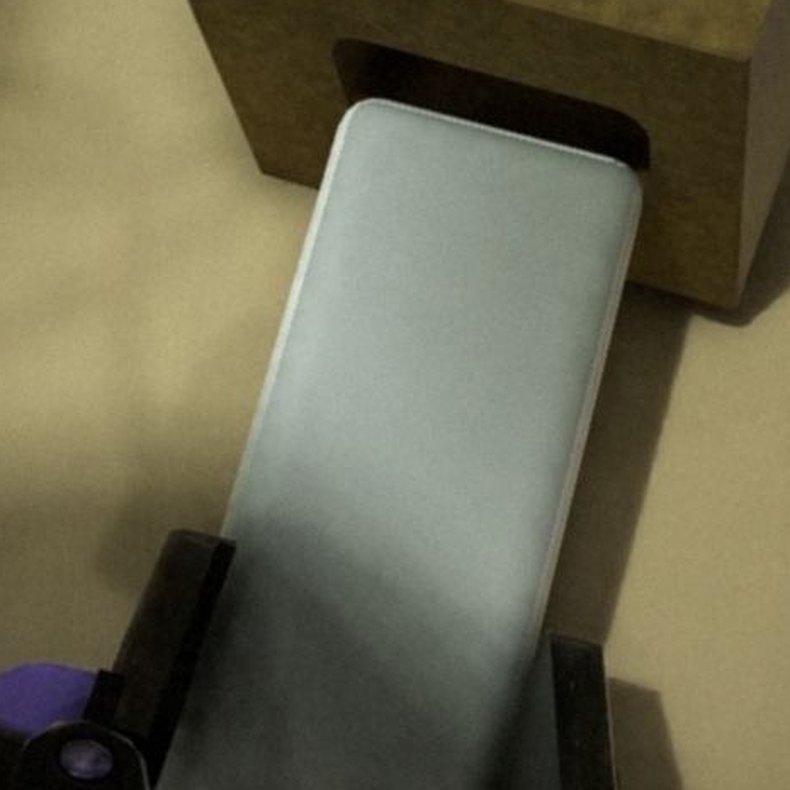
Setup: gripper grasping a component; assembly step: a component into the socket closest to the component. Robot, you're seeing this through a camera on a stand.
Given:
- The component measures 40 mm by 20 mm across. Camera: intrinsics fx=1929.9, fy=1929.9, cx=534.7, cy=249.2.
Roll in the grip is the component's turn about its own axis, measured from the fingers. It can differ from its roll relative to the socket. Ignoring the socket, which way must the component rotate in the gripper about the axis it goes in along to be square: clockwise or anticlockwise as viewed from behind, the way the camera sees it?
clockwise
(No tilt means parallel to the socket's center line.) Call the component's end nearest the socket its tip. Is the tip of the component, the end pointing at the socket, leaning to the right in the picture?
No
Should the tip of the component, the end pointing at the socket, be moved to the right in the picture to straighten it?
Yes
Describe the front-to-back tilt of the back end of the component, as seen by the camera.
Leaning away from the camera
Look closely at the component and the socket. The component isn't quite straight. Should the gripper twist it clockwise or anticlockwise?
anticlockwise
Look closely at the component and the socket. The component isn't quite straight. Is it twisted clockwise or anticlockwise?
clockwise
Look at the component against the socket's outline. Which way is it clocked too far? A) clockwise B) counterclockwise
A
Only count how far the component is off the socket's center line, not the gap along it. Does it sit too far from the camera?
Yes.
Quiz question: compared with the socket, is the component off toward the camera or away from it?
Away from it
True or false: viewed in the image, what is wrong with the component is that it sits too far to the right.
True
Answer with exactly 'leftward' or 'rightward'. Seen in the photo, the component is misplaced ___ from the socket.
rightward
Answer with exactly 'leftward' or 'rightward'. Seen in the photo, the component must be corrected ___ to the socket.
leftward
